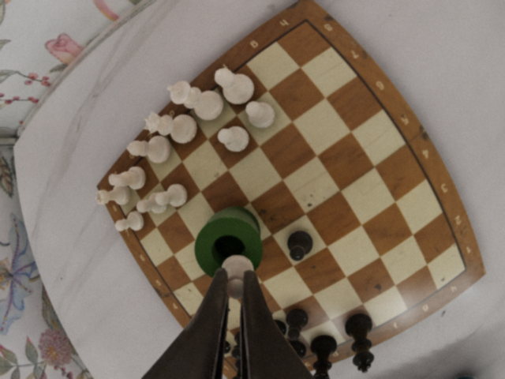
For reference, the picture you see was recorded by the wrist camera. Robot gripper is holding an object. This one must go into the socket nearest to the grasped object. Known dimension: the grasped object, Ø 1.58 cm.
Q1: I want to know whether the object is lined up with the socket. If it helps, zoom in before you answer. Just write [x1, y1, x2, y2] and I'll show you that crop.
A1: [180, 200, 290, 310]
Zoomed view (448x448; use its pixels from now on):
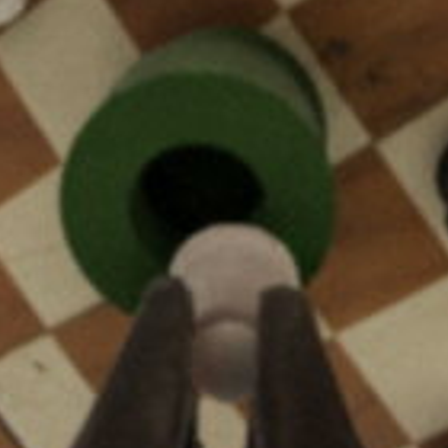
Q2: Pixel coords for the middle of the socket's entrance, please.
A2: [196, 210]
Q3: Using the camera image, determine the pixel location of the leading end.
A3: [233, 281]
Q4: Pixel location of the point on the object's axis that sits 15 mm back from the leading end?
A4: [230, 341]
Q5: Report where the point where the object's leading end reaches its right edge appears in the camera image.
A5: [298, 286]
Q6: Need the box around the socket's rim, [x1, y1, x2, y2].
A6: [128, 144, 265, 273]
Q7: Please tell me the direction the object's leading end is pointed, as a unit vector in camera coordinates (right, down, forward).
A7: [-0.04, -0.12, 0.99]
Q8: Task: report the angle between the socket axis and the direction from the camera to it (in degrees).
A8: 18
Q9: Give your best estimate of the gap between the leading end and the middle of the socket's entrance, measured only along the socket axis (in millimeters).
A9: 1.0
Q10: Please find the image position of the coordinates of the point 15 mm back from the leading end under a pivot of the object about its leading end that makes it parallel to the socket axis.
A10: [232, 332]
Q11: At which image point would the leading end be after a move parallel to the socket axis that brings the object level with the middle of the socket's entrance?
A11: [233, 278]
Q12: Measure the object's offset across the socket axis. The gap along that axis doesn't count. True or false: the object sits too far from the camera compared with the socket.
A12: True
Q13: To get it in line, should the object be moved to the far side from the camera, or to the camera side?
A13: To the camera side, 8.5 mm.
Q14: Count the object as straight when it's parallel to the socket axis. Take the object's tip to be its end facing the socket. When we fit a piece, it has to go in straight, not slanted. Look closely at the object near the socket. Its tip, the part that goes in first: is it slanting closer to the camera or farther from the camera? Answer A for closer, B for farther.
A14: A
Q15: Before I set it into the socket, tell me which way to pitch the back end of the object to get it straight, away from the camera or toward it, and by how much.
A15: Toward the camera by 4°
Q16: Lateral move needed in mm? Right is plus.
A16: -5.1 mm
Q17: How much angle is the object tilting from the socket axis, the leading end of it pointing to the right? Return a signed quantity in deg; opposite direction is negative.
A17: 0
